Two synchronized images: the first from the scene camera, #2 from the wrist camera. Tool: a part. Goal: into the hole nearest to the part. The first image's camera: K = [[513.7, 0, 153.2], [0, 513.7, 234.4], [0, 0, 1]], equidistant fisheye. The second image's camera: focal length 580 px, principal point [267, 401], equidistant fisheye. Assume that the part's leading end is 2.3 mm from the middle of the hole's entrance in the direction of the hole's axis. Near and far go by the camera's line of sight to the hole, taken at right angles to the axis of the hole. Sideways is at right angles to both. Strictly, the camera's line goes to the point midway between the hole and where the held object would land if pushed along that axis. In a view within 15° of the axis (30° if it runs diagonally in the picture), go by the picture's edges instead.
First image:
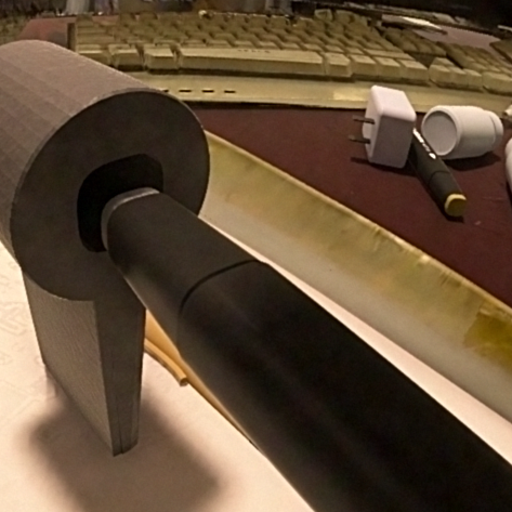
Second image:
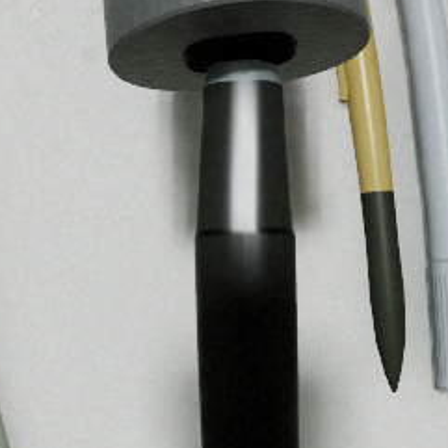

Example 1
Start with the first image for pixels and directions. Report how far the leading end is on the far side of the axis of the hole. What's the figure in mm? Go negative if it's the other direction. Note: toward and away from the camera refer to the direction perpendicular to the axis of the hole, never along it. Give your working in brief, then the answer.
The first image: leading end at [130, 218], hole at [122, 204]
The second image: leading end at [242, 71], hole at [240, 53]
Let g be the gap along the axis, d the offset away from the first image's camera, and s the offset downward in the first image
s ≈ 1.0 mm
In the first image it looks 2.5 mm out along the axis: 0.7 g + 0.72 d - 0.01 s = 2.5
In the second image it looks 2.7 mm out along the axis: 0.94 g + 0.26 d + 0.22 s = 2.7
Solving: g = 2.3 mm, d = 1.3 mm
Answer: 1.3

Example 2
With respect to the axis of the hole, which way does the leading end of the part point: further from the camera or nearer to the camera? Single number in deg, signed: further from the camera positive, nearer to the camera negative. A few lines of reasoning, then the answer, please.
If it were straight, the part would be seen about 46° from end-on
It's seen about 41° from end-on
Its back end leans 46 - 41 = 5° nearer to the camera, so its leading end points further from the camera
Answer: 5

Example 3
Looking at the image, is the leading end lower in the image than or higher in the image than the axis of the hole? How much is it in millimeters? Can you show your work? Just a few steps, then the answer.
Leading end at [130, 218], hole at [122, 204]
Gap along the axis ≈ 2.3 mm
Pushed straight in, it lands at [122, 212]
Its miss has a component of 6.4 px toward the bottom of the picture
Scale that way ≈ 6.13 px/mm
Offset = 6.4 / 6.13 = 1.0 mm
Answer: 1.0 mm lower

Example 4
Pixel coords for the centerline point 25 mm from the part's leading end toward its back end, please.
[223, 309]

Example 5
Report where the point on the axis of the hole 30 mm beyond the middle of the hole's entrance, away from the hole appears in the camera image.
[253, 308]

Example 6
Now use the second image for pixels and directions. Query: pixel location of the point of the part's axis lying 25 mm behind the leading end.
[246, 231]

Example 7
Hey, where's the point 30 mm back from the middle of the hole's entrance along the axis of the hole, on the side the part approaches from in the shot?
[264, 248]

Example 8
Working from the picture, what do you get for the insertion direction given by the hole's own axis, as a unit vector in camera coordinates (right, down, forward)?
[-0.12, -0.96, -0.25]

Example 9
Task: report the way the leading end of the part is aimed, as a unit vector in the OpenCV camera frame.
[-0.02, -0.97, -0.23]

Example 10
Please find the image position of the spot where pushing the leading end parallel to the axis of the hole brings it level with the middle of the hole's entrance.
[241, 57]
